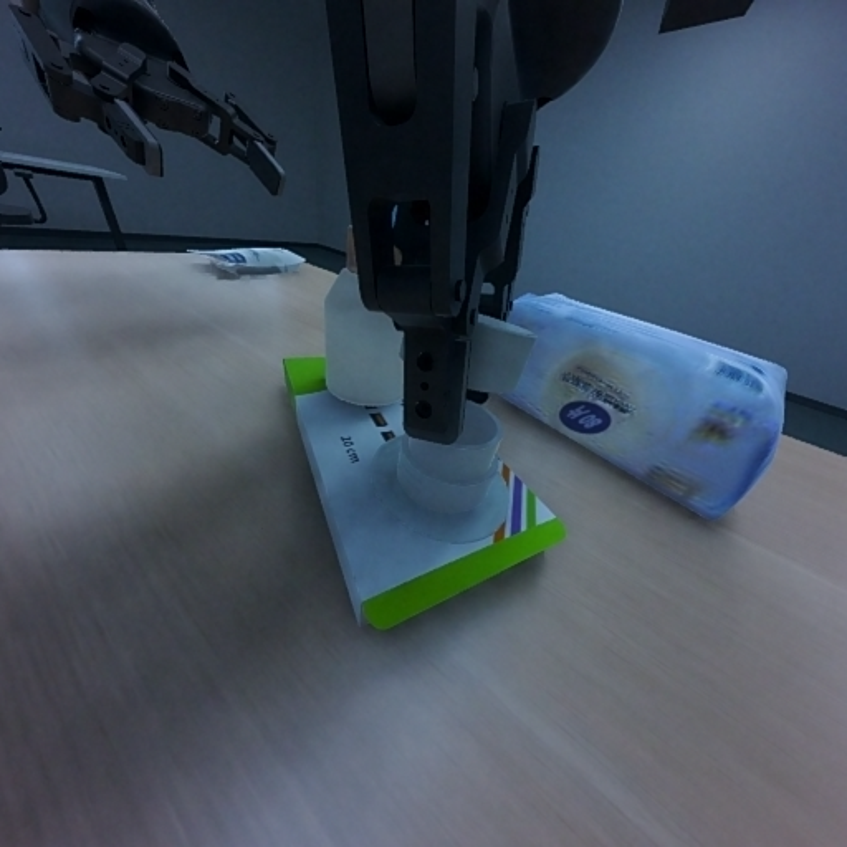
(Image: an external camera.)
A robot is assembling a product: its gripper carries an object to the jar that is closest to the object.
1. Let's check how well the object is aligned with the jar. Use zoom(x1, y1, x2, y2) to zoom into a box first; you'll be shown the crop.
zoom(310, 250, 560, 500)
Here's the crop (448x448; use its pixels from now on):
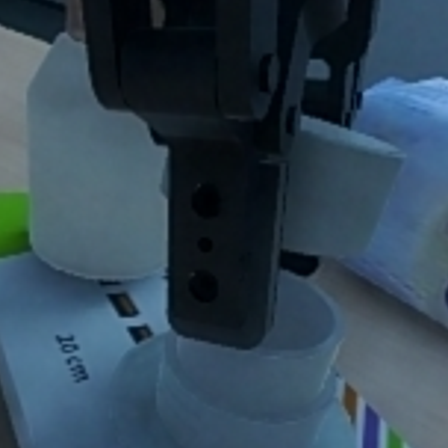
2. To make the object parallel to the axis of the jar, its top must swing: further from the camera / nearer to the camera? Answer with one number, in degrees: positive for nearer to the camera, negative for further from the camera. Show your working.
Bottom at [264, 213]
10 mm back along its center line: [276, 173]
If it were straight, that would be at [274, 174]
The difference has a component of 2.5 px further from the camera
At about 1.42 px/mm, that's 2.5 / 1.42 = 1.8 mm
Its top leans asin(1.8 / 10) = 10° that way, so its bottom points nearer to the camera
Final answer: +10
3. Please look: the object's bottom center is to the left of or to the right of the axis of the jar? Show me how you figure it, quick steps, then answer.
Bottom at [264, 213], jar at [266, 304]
Gap along the axis ≈ 24.7 mm
Pushed straight on, it lands at [243, 295]
Its miss has a component of 24.3 px to the left
Scale that way ≈ 3.67 px/mm
Offset = 24.3 / 3.67 = 6.6 mm
Final answer: Left
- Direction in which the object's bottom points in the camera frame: [-0.25, 0.87, 0.42]
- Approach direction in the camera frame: [-0.17, 0.81, 0.57]
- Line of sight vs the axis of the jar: 58°
